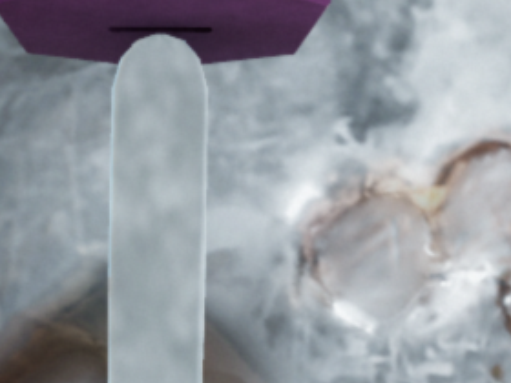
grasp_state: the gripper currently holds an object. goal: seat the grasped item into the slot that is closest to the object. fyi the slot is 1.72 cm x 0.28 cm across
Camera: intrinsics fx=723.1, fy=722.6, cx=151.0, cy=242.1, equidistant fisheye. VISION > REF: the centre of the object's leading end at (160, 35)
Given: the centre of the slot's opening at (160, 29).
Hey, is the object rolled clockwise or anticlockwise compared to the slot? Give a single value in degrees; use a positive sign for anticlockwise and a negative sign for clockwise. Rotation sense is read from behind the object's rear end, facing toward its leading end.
5
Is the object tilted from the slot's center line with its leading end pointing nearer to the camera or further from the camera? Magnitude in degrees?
0°
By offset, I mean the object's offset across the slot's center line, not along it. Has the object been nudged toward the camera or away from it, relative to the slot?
Away from it
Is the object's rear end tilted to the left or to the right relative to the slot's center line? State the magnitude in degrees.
left, 1°
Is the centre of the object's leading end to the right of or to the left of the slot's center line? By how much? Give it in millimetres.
0.0 mm
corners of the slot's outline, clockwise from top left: (106, 27), (213, 27), (212, 32), (108, 32)
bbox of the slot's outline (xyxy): [106, 27, 213, 32]
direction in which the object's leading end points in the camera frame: [0.02, -1.00, 0.01]
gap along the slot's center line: 0.4 mm
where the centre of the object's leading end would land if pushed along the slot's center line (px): (160, 33)
